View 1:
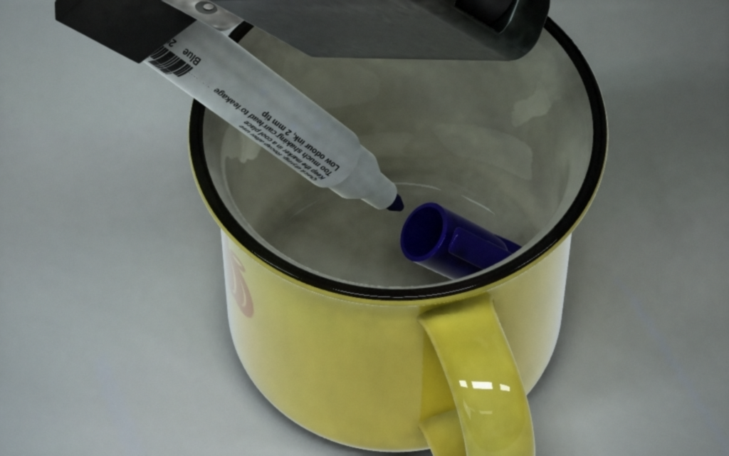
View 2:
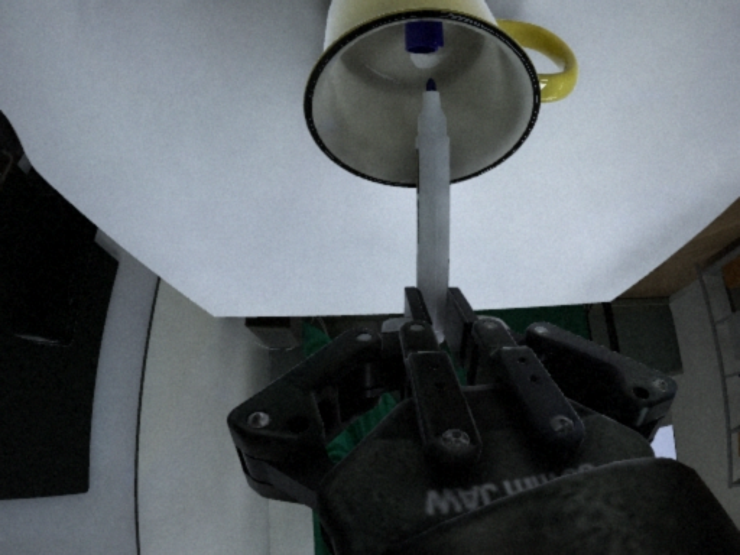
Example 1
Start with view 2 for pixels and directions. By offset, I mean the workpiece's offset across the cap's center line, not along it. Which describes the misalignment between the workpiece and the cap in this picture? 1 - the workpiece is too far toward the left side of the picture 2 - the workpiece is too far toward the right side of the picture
2
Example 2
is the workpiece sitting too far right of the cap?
yes
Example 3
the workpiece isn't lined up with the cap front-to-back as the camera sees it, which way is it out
forward, toward the camera
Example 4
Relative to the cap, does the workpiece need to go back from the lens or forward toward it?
Back from the lens, 6 mm.
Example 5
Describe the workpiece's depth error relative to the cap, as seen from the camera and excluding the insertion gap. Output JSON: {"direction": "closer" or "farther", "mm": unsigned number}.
{"direction": "closer", "mm": 6}
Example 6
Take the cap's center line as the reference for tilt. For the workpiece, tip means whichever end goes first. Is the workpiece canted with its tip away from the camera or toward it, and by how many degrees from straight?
Tip away from the camera, 9°
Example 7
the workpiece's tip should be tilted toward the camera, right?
yes
